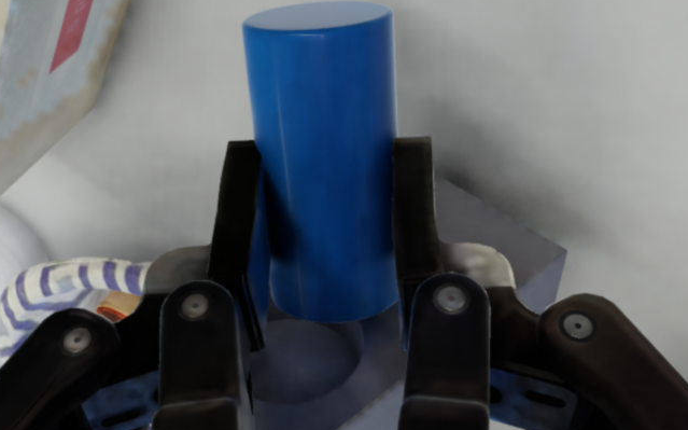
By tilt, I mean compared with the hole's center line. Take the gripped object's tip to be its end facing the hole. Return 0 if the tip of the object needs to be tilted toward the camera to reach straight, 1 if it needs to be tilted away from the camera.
1

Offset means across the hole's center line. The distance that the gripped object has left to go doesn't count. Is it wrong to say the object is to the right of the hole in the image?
No

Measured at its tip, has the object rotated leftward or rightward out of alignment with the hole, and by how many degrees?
Rightward, 3°

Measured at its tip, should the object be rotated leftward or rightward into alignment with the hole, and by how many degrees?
Leftward, 3°

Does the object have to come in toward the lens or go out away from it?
in
